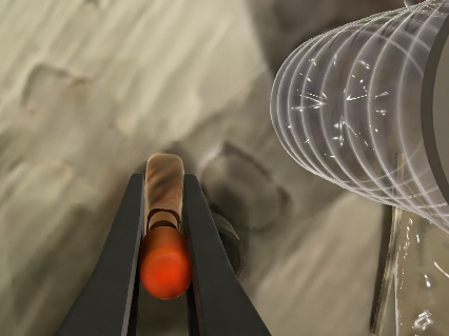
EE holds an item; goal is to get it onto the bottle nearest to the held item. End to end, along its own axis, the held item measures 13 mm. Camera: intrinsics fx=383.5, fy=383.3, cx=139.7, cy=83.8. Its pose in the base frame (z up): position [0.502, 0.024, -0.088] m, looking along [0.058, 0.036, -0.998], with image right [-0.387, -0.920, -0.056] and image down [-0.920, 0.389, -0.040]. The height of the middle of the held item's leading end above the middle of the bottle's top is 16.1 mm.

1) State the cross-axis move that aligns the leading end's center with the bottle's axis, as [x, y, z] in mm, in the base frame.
[-2.1, 1.1, 0.0]
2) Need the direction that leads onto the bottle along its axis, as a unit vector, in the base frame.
[0.00, 0.00, -1.00]
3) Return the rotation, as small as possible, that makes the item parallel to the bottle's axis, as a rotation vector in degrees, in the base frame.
[0, 4, 0]
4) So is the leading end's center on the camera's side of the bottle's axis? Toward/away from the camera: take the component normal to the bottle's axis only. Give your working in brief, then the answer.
Leading end at [164, 248], bottle at [163, 235]
Gap along the axis ≈ 16.1 mm
Pushed straight on, it lands at [164, 227]
Its miss has a component of 8.1 px towards the camera
Scale that way ≈ 3.38 px/mm
Offset = 8.1 / 3.38 = 2.4 mm
So: yes
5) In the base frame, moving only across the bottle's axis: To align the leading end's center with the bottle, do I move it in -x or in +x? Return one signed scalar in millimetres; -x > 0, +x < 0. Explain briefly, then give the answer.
Move right ≈ -0.2 mm, along [-0.37, -0.93, 0.00]
Move away from the camera ≈ 2.4 mm, along [-0.93, 0.37, 0.00]
x: -0.2 × -0.37 + 2.4 × -0.93 = -2.2 mm
So: +2.2
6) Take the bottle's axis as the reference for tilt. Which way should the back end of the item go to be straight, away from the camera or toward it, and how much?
Toward the camera, 3 degrees.
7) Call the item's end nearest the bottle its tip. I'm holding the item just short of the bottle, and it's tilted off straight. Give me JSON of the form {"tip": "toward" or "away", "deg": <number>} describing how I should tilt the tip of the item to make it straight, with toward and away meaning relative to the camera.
{"tip": "away", "deg": 3}
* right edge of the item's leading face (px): [188, 248]
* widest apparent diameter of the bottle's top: 32 px
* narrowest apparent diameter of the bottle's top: 31 px
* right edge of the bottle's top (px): [179, 235]
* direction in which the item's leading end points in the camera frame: [0.04, -0.02, 1.00]
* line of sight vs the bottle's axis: 19 deg
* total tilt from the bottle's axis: 4 deg
